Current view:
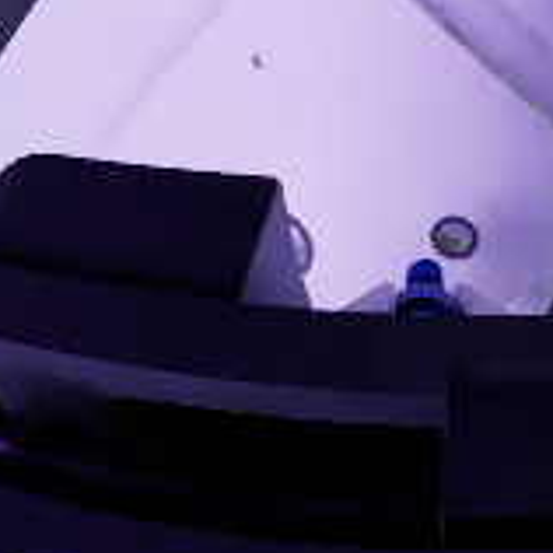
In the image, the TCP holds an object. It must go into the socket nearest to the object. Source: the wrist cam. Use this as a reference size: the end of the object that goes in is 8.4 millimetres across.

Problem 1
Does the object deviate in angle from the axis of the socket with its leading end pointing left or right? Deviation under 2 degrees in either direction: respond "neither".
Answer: Left

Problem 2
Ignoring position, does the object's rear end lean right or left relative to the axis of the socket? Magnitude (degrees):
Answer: 7 degrees right

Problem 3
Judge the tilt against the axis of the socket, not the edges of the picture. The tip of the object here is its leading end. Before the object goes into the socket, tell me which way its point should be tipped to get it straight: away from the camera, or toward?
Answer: Toward

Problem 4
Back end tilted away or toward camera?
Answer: toward

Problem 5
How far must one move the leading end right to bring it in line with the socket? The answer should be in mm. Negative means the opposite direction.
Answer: +3.6

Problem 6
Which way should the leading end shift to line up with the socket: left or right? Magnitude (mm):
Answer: 3.6 mm right

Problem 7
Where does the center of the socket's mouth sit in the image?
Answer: (454, 238)

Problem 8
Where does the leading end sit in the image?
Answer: (424, 274)

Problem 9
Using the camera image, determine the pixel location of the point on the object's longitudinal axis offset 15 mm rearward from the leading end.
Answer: (423, 300)

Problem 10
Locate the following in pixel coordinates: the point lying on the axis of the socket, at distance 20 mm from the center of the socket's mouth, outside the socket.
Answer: (443, 269)

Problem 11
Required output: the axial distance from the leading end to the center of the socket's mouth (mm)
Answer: 28.7

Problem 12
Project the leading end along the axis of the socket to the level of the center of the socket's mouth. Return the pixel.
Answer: (442, 229)

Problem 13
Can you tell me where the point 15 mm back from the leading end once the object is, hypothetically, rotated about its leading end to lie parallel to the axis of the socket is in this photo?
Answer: (412, 303)
